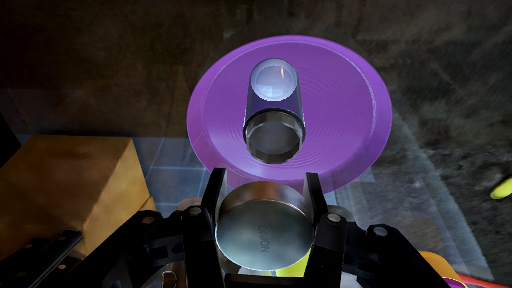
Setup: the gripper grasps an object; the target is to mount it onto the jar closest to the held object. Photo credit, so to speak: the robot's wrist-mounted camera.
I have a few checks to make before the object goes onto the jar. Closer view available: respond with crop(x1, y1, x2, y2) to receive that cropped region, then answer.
crop(120, 48, 360, 288)
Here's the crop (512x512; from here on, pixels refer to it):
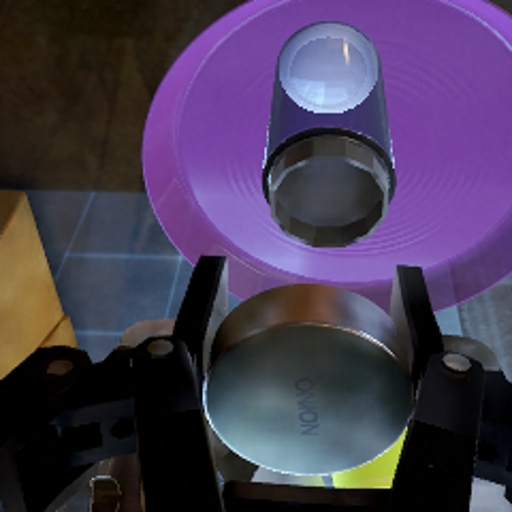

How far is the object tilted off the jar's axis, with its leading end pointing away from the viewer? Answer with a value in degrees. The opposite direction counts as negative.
10.6

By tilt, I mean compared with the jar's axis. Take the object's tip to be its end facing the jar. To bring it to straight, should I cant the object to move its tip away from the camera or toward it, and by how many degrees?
Tip toward the camera, 10.6°

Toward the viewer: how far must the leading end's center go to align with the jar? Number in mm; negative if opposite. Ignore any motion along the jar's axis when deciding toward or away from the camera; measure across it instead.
-11

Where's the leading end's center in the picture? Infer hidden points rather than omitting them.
(308, 363)

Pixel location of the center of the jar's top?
(328, 204)

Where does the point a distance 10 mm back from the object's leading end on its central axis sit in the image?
(307, 396)

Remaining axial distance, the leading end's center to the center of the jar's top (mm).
69 mm

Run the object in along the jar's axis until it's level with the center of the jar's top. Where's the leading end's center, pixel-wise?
(313, 176)

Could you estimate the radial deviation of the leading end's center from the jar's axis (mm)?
12
